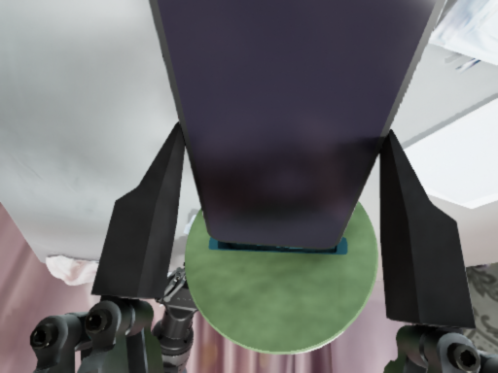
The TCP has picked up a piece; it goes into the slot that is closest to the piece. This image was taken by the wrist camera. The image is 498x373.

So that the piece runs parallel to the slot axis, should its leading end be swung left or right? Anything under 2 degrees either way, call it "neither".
right
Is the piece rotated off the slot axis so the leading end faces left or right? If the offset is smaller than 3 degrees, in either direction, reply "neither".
left
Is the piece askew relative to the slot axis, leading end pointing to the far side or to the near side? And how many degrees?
near side, 6 degrees
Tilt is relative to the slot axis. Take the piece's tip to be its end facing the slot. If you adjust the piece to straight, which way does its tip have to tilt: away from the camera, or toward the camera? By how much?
Away from the camera, 6 degrees
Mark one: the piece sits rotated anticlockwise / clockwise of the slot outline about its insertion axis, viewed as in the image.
anticlockwise
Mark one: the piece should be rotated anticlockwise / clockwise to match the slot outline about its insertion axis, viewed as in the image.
clockwise
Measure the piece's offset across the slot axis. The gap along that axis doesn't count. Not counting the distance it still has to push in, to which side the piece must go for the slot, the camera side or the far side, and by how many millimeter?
To the far side, 2 mm.
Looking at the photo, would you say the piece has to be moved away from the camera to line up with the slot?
Yes
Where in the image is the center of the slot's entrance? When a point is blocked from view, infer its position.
(274, 243)
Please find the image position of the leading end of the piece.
(272, 240)
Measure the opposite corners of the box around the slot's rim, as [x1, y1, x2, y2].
[216, 234, 337, 253]
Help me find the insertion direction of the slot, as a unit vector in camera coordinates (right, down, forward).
[0.22, 0.50, 0.84]
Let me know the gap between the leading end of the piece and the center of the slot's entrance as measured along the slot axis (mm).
11 mm
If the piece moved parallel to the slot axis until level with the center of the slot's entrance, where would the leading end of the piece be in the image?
(274, 246)
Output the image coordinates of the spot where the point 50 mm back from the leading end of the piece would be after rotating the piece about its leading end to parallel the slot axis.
(254, 199)
